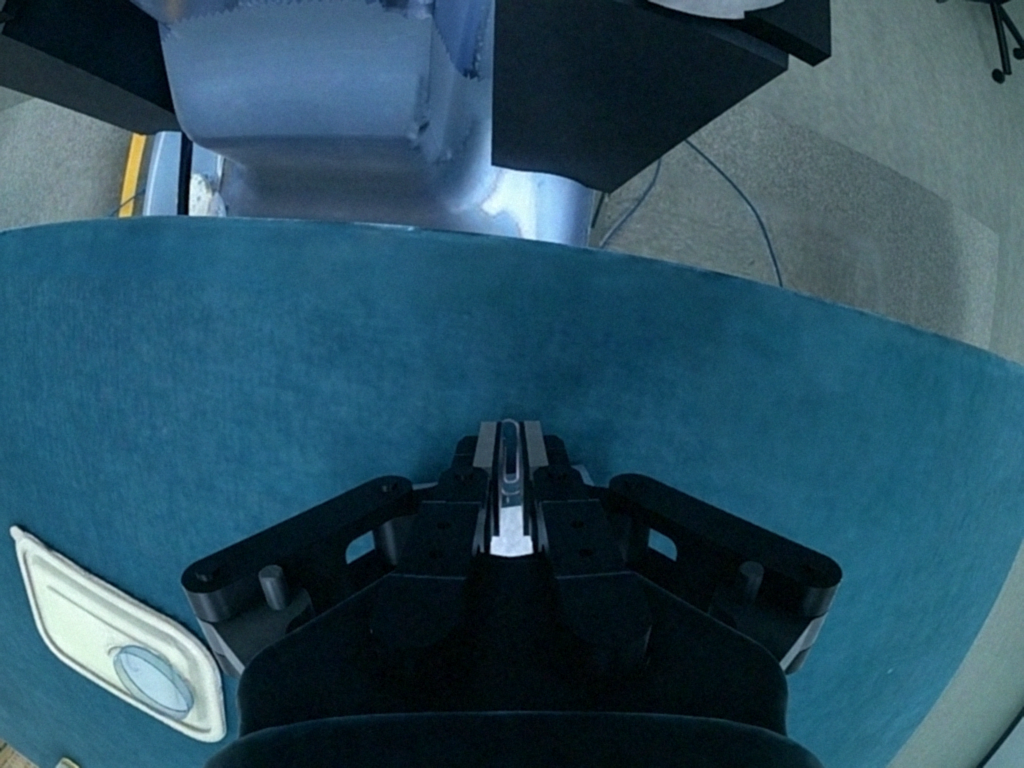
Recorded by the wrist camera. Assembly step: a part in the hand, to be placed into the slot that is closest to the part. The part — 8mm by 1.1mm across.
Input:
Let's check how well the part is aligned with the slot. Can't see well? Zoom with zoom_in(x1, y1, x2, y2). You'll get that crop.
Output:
zoom_in(440, 380, 590, 530)
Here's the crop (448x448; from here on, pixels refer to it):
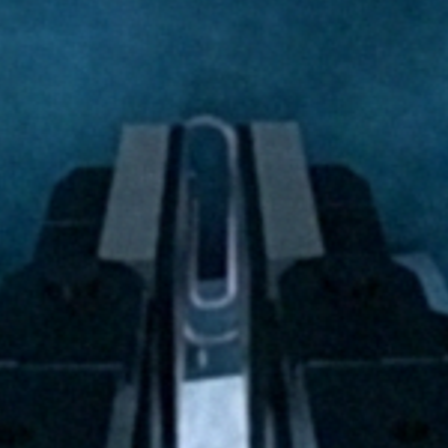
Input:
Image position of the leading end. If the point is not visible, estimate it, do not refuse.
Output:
[212, 345]
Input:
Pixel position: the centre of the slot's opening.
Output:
[150, 363]
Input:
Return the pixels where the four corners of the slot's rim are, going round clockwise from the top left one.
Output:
[96, 358], [204, 346], [206, 368], [95, 381]
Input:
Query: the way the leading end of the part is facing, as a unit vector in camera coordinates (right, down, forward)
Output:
[0.01, 0.98, 0.18]
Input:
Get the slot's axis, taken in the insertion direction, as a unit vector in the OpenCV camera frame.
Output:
[0.11, 0.97, 0.20]
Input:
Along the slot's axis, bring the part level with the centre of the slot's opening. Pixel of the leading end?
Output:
[215, 363]
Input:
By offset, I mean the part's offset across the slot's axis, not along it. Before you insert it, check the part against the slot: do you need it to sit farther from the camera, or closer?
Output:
Farther
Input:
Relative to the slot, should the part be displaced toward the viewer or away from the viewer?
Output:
Away from the viewer
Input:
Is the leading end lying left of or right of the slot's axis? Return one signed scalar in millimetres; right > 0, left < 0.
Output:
8
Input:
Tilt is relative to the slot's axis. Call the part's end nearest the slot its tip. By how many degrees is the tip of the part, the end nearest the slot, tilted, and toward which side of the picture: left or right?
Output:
6° to the left
